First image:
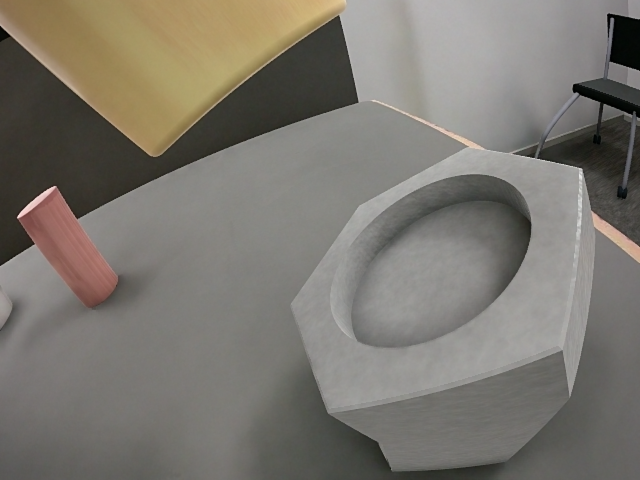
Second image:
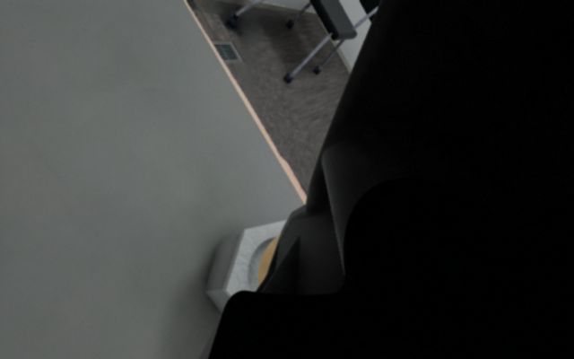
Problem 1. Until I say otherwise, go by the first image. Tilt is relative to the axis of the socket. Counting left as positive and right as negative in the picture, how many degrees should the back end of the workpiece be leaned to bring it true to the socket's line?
2°
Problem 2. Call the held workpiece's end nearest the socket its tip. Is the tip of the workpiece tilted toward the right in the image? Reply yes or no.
no
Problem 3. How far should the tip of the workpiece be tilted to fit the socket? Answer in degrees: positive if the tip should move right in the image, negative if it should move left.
+2°
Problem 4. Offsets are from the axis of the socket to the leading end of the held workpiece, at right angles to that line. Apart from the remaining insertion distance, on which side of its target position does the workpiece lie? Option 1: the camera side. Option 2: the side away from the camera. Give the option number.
2
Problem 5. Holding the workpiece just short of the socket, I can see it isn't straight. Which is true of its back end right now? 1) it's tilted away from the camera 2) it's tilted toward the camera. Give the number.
2
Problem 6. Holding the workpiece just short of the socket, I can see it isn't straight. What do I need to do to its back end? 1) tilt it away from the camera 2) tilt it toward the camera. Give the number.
1
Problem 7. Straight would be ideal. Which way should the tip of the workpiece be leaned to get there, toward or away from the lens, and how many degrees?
Toward the lens, 5°
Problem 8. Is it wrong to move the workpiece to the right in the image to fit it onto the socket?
No
